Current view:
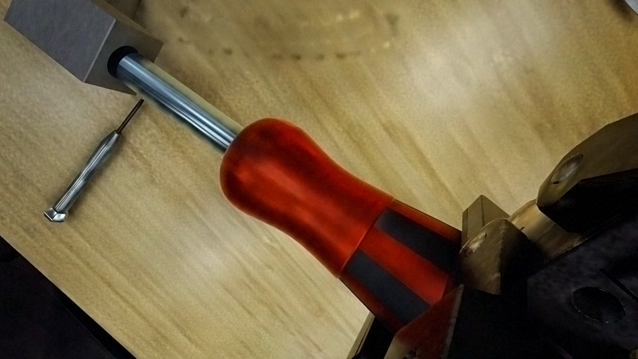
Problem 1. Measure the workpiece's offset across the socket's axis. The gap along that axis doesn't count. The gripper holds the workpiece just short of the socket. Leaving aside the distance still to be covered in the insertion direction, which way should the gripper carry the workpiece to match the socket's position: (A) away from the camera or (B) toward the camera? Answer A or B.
B

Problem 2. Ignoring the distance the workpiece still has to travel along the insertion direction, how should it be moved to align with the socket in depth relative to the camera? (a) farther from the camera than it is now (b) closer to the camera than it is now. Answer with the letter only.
b
